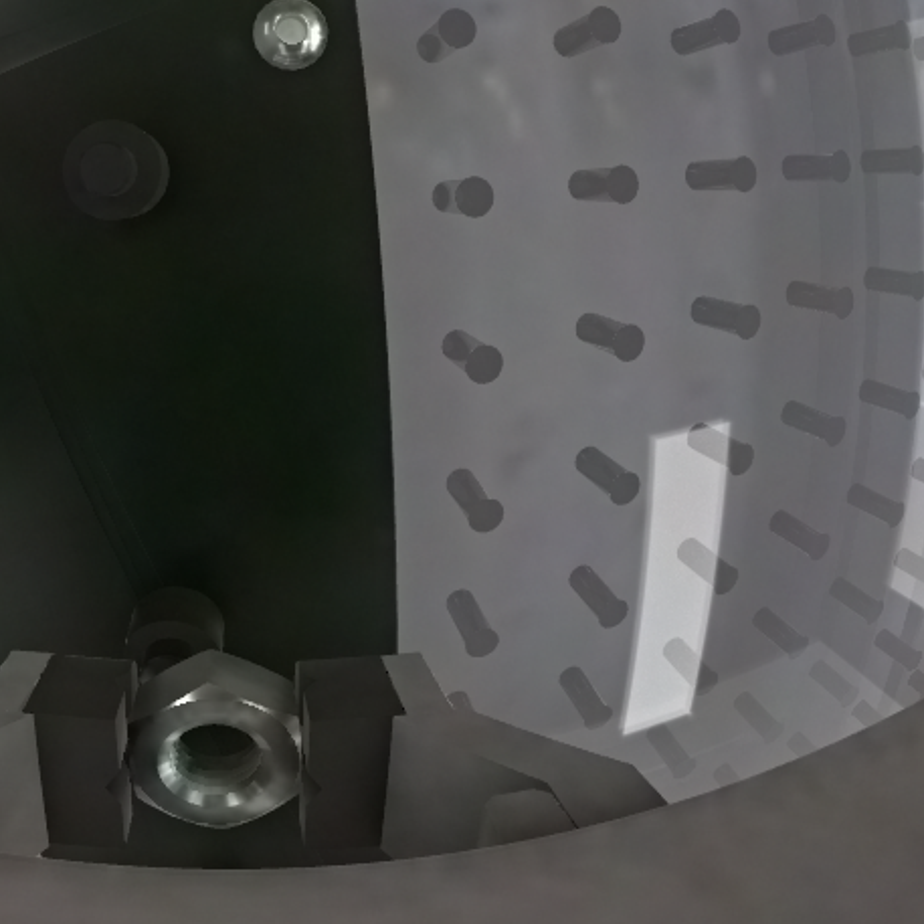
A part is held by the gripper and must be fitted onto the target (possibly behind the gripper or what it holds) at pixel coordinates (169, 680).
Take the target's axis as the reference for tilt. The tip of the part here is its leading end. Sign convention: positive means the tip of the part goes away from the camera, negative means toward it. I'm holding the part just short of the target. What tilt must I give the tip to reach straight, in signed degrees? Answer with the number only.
-8
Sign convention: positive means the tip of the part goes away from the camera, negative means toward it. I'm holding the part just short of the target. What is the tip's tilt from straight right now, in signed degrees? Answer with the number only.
8
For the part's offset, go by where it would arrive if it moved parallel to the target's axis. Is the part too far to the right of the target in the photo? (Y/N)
Y
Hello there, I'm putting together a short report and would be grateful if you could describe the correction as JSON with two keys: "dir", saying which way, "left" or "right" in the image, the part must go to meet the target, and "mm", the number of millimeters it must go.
{"dir": "left", "mm": 6.7}
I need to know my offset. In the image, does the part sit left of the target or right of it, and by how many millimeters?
Right of it, 6.7 mm
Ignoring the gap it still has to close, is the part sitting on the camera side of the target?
Yes
